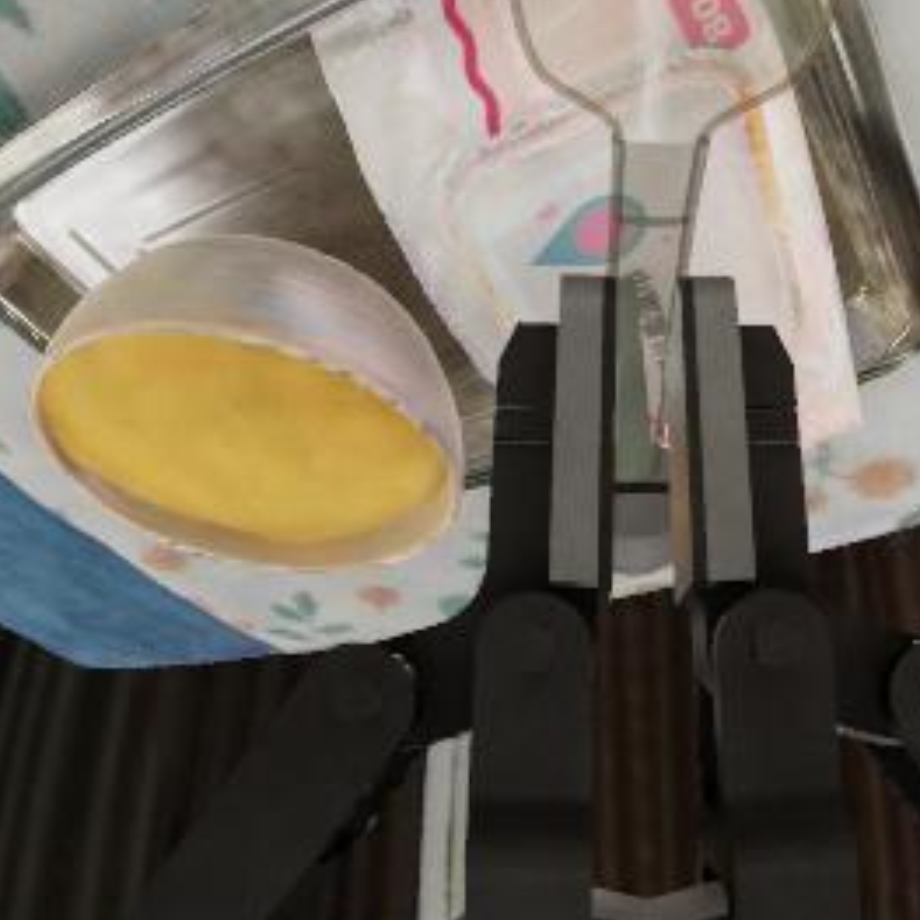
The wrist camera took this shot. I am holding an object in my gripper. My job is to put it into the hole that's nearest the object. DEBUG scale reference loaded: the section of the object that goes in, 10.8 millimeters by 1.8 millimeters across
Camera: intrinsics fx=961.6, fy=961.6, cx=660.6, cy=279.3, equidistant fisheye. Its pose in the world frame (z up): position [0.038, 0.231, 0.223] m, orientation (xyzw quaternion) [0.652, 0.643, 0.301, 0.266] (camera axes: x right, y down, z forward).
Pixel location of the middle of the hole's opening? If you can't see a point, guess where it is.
(637, 487)

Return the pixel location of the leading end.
(626, 480)

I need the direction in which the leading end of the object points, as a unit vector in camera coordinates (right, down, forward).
[-0.07, 0.58, 0.81]

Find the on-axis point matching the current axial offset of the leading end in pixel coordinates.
(638, 482)

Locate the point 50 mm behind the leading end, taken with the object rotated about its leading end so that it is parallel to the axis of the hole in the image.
(644, 288)

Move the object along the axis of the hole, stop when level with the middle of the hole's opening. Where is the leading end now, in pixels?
(625, 484)

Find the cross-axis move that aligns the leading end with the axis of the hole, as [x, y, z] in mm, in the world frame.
[0.1, 2.1, 0.5]

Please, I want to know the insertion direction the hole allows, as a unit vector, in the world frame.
[1.00, -0.07, 0.00]

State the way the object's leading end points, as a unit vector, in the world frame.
[0.99, -0.06, -0.13]

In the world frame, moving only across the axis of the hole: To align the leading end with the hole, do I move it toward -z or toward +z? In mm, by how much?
+z, 1 mm

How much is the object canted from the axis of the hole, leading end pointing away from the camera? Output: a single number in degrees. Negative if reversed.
7

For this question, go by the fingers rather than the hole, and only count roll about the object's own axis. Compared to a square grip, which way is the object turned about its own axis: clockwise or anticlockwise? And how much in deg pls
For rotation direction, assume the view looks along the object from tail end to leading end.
0°
